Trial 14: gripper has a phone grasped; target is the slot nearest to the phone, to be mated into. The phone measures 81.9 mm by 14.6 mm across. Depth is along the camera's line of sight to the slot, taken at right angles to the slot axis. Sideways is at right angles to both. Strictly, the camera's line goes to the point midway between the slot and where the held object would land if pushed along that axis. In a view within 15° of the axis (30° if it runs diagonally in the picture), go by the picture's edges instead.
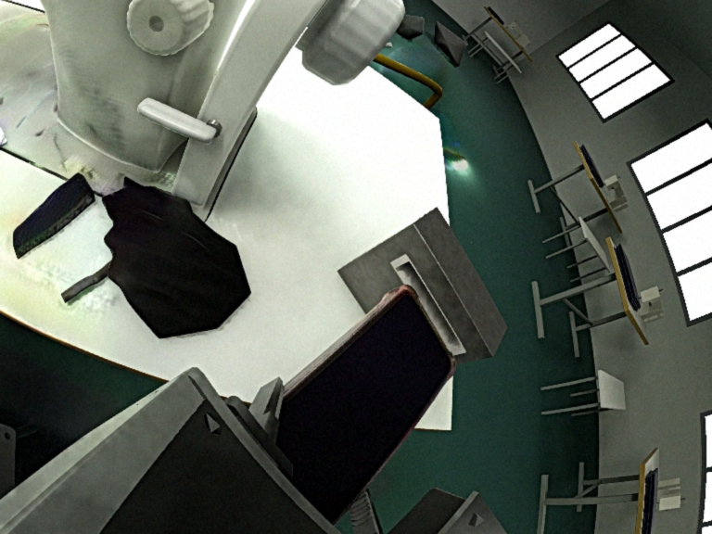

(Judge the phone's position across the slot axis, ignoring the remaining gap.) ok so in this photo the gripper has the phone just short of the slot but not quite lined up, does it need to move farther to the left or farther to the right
farther to the left
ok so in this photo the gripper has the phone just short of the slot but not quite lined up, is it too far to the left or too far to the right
too far to the right
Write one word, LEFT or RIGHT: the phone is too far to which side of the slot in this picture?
RIGHT
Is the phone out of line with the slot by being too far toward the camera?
No
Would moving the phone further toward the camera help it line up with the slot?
Yes
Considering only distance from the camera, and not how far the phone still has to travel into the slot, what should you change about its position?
Move it closer to the camera
